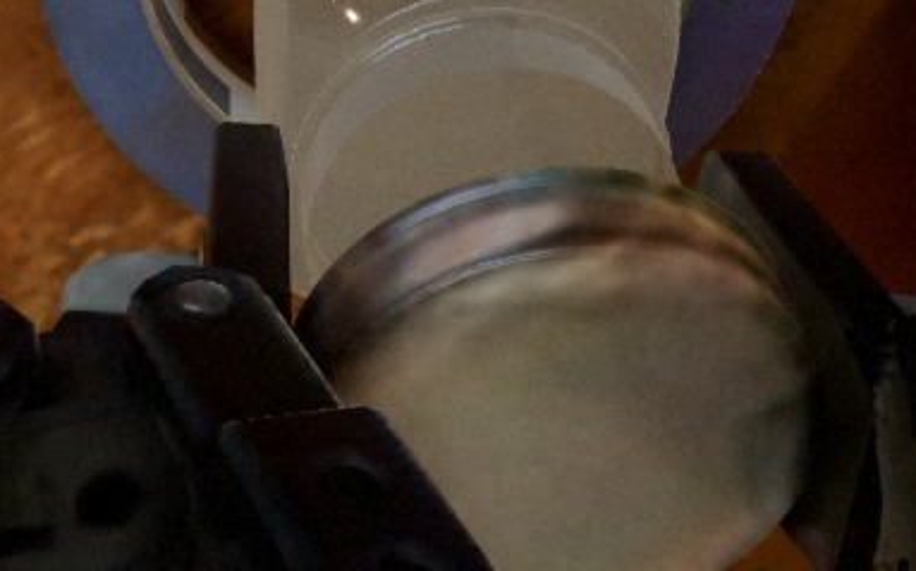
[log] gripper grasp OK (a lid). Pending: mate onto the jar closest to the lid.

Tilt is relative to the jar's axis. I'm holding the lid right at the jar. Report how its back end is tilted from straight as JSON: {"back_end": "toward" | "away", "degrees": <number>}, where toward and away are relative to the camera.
{"back_end": "away", "degrees": 9}
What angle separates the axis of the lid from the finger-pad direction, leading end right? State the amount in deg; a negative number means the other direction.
-2
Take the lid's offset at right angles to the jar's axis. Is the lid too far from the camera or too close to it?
Too far from the camera, by 4.9 mm.
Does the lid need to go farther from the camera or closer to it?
Closer to the camera, by 4.9 mm.
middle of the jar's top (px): (494, 241)
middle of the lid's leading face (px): (534, 370)
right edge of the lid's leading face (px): (793, 306)
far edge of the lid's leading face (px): (585, 537)
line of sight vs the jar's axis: 31°
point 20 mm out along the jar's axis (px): (529, 357)
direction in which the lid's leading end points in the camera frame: [0.00, -0.54, 0.84]
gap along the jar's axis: 15.0 mm
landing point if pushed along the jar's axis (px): (508, 283)
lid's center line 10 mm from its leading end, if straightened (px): (555, 438)
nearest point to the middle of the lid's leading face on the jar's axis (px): (520, 325)
